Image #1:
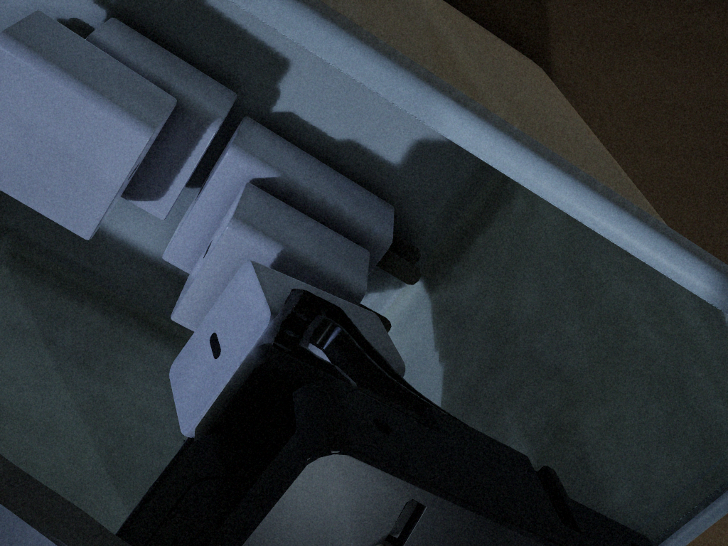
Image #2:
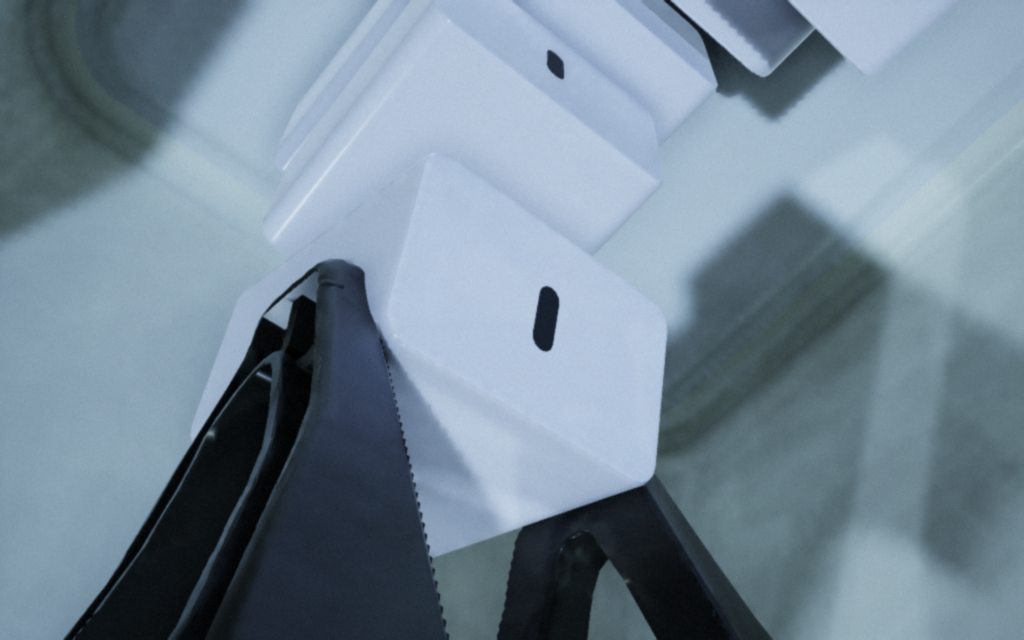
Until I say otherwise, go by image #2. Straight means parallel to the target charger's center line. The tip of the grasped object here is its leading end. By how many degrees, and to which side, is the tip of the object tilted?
4° to the right
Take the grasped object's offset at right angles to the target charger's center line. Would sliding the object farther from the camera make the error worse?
Yes
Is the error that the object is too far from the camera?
Yes
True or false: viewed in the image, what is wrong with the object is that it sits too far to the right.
True
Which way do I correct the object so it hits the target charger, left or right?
left
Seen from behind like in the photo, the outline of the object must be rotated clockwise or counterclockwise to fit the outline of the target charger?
counterclockwise
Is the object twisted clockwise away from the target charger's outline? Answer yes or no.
Yes
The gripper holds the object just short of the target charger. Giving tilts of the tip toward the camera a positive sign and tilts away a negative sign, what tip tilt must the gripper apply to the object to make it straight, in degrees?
-22°
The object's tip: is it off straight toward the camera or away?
Toward, by 22°.
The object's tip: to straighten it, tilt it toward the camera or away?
Away, by 22°.
